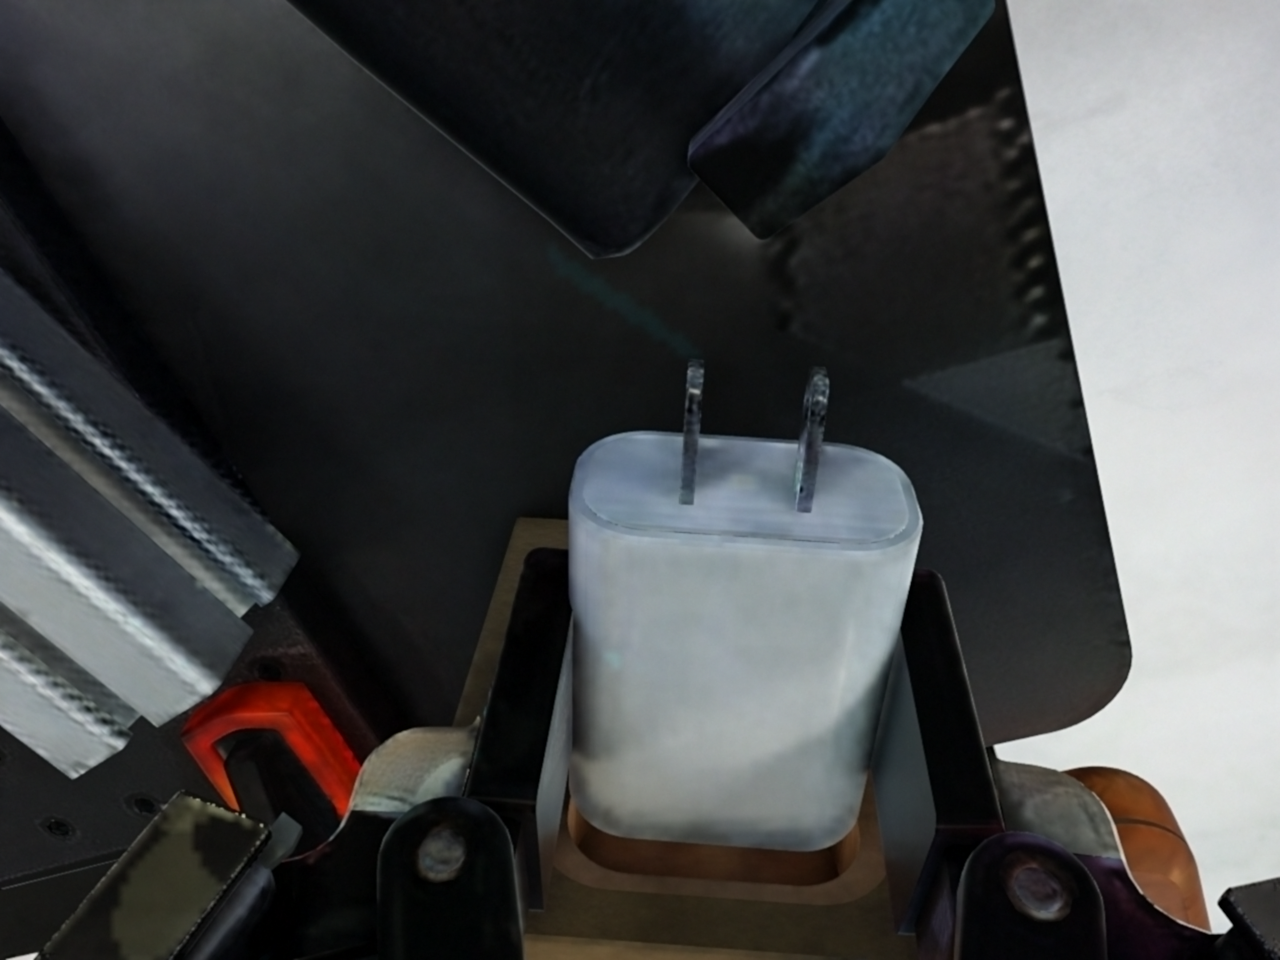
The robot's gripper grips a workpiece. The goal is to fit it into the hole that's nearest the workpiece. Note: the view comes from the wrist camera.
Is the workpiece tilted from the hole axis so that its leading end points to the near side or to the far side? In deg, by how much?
far side, 1 degree

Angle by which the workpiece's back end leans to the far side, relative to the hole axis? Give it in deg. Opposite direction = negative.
-1

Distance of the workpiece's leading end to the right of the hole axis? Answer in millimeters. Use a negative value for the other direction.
-0.3
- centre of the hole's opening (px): [713, 805]
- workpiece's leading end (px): [713, 777]
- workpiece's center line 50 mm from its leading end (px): [746, 464]
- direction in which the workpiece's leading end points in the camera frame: [-0.04, 0.85, 0.53]
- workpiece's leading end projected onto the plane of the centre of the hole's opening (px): [710, 805]
